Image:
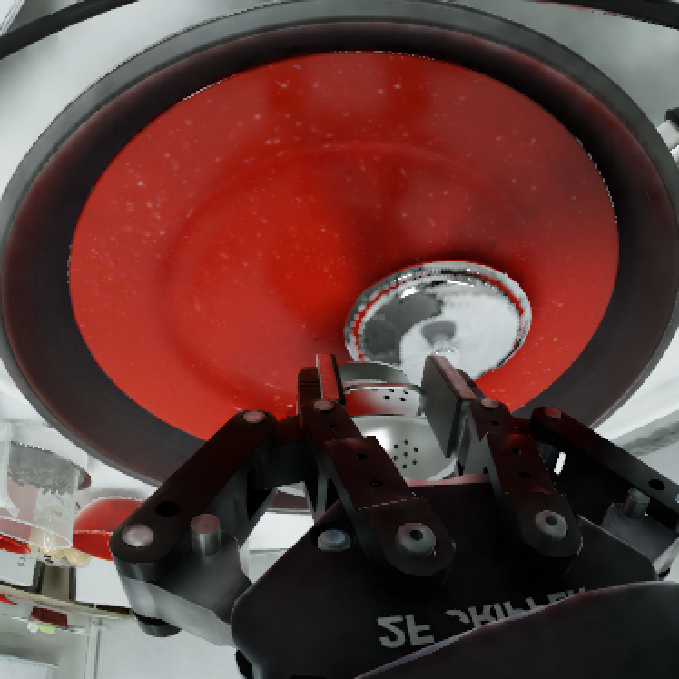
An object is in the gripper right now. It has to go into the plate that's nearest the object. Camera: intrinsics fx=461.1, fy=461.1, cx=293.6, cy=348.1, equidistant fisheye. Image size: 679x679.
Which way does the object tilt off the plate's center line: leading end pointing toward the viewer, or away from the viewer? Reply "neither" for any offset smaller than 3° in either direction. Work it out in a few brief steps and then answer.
If it were straight, the object would be seen about 57° from end-on
It's seen about 59° from end-on
Its back end leans 59 - 57 = 2° away from the viewer, so its leading end points toward the viewer
Answer: neither
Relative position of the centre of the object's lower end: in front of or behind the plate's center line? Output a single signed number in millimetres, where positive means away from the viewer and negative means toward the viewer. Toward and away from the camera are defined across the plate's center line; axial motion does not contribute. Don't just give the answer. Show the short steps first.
Leading end at (355, 392), plate at (353, 340)
Gap along the axis ≈ 6.7 mm
Pushed straight in, it lands at (354, 381)
Its miss has a component of 40.4 px away from the viewer
Scale that way ≈ 1.22 px/mm
Offset = 40.4 / 1.22 = 33.1 mm
Answer: 33.1
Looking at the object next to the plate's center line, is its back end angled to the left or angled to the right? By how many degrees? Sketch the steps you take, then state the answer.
Leading end at (355, 392)
20 mm back along its center line: (358, 427)
If it were straight, that would be at (358, 427)
The difference has a component of 0.5 px to the left
At about 2.07 px/mm, that's 0.5 / 2.07 = 0.2 mm
Its back end leans asin(0.2 / 20) = 1° that way, so its leading end points to the right
Answer: left, 1°
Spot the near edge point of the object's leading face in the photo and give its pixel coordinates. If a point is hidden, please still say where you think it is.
(352, 360)
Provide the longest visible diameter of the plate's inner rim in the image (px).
536 px
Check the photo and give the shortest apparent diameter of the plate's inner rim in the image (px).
391 px
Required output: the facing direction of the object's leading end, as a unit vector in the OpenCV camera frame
[0.00, -0.80, 0.59]
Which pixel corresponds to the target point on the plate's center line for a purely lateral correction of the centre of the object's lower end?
(354, 352)
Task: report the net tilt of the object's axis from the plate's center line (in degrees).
2°
